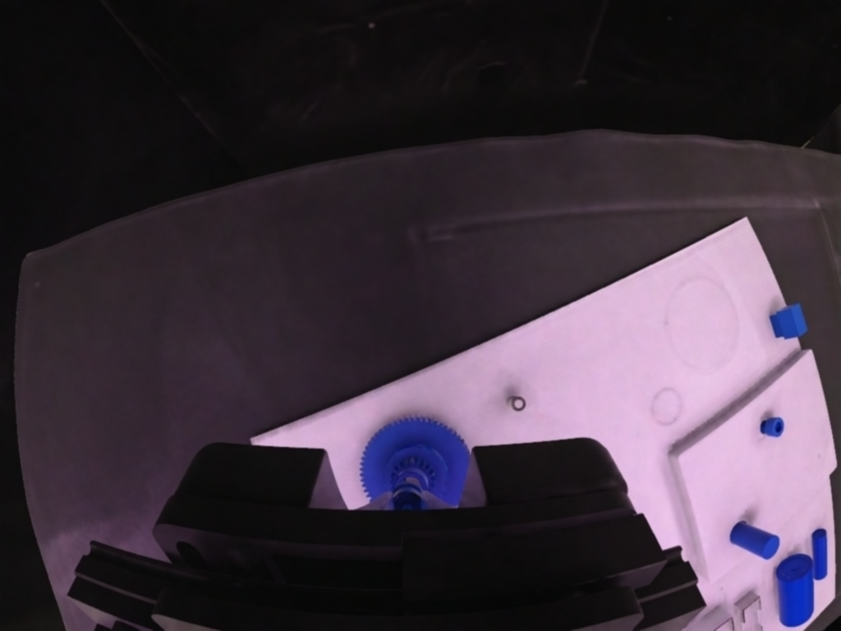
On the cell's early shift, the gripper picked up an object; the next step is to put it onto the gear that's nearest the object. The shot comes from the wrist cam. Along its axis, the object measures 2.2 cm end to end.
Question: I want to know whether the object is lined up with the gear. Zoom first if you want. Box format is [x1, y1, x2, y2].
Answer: [380, 440, 480, 540]
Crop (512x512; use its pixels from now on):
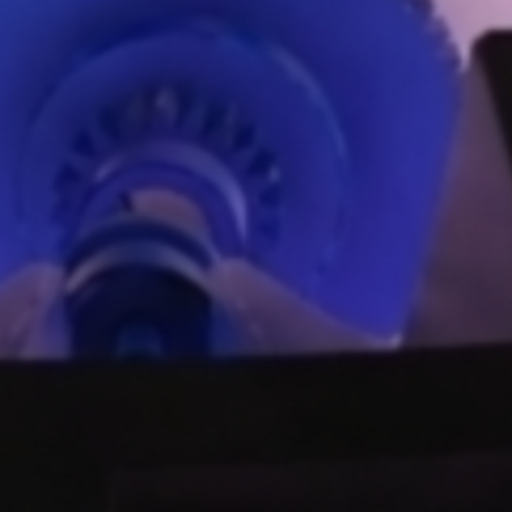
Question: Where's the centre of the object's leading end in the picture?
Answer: (140, 291)
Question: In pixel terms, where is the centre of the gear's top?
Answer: (156, 243)
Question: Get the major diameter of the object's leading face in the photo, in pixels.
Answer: 174 px
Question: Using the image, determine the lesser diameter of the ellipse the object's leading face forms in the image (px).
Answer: 160 px
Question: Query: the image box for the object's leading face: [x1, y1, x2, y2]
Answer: [53, 209, 227, 370]
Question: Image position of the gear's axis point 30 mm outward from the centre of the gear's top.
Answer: (124, 340)
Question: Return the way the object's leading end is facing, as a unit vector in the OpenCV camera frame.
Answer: [-0.02, 0.16, 0.99]
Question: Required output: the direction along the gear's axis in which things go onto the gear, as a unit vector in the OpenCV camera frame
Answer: [0.05, 0.17, 0.98]
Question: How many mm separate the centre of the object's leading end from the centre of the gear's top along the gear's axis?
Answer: 12.9 mm
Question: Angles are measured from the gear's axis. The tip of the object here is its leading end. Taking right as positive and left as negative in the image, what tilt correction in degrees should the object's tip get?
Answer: 5°
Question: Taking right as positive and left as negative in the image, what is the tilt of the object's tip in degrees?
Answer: -5°
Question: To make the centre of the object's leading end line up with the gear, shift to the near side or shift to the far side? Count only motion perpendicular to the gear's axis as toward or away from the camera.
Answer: Near side
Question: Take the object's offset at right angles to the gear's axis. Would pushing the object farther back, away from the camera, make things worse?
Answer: Yes
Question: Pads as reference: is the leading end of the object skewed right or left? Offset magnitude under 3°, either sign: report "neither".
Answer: neither
